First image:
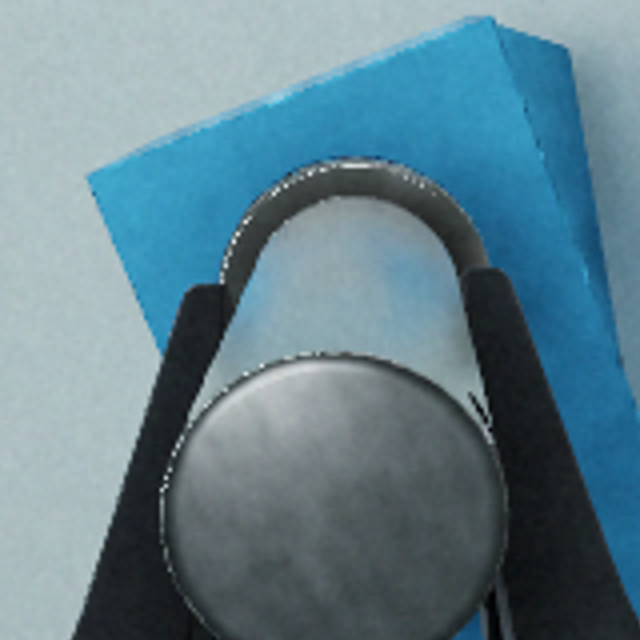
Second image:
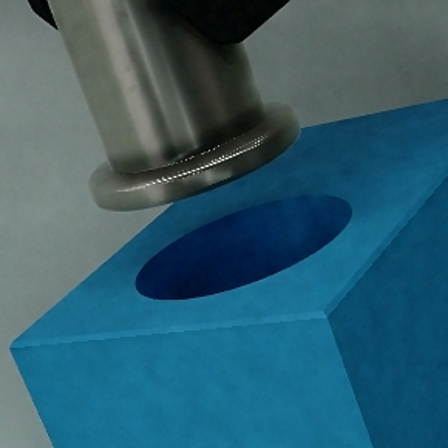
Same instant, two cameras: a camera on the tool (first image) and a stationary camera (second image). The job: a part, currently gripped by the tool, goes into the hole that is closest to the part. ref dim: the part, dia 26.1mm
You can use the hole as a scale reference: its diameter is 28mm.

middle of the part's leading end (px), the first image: (355, 292)
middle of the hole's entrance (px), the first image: (355, 291)
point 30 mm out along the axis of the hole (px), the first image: (347, 352)
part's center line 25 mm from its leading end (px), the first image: (350, 354)
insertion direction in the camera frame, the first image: [0.02, -0.19, 0.98]
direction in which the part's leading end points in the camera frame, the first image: [0.01, -0.21, 0.98]
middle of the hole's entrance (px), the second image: (241, 245)
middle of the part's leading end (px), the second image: (197, 167)
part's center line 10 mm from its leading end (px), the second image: (169, 89)
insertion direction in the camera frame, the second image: [0.37, 0.87, 0.33]
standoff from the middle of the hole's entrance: 11.3 mm
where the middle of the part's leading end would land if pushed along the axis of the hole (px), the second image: (229, 252)
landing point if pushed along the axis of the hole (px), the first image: (358, 273)
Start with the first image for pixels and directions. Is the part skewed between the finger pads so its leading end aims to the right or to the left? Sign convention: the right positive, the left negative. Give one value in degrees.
0
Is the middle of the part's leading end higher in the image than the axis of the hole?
yes
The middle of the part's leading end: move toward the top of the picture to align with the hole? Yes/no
no
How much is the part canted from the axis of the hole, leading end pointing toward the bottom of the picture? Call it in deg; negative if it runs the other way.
-1
